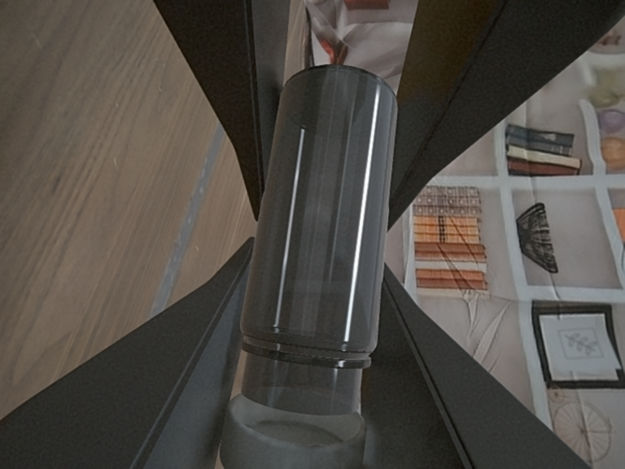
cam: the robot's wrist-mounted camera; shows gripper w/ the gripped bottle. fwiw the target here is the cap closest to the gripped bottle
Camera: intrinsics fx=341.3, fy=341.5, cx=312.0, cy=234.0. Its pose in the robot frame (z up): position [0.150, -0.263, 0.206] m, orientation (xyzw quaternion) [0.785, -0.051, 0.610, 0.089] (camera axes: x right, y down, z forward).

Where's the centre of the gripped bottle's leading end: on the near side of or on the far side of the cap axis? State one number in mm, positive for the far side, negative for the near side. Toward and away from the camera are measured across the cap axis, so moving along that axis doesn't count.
-0.1
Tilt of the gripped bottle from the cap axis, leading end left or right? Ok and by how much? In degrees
1° right
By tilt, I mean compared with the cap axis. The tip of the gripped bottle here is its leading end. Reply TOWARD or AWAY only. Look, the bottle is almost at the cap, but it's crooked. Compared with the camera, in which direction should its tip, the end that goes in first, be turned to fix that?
AWAY
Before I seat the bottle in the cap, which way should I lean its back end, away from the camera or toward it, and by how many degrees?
Toward the camera, by 7 degrees.
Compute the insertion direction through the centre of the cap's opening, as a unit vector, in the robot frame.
[-0.32, -0.95, -0.04]
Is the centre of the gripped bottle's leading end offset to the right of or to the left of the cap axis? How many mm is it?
0.1 mm right
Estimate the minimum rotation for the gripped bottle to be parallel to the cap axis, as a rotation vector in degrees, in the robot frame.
[2, -1, 6]
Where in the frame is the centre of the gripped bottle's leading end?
(299, 396)
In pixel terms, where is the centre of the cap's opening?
(297, 411)
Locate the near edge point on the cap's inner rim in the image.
(292, 442)
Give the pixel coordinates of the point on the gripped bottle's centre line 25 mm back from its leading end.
(312, 298)
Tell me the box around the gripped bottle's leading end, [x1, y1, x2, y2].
[240, 382, 358, 415]
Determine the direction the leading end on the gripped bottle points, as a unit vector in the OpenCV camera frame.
[-0.13, 0.97, -0.22]
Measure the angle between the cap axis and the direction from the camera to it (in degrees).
69
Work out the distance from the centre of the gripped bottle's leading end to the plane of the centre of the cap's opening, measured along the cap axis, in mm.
3.7
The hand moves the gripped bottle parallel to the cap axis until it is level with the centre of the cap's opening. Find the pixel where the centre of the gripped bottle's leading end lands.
(297, 411)
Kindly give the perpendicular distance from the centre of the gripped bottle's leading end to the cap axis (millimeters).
0.1
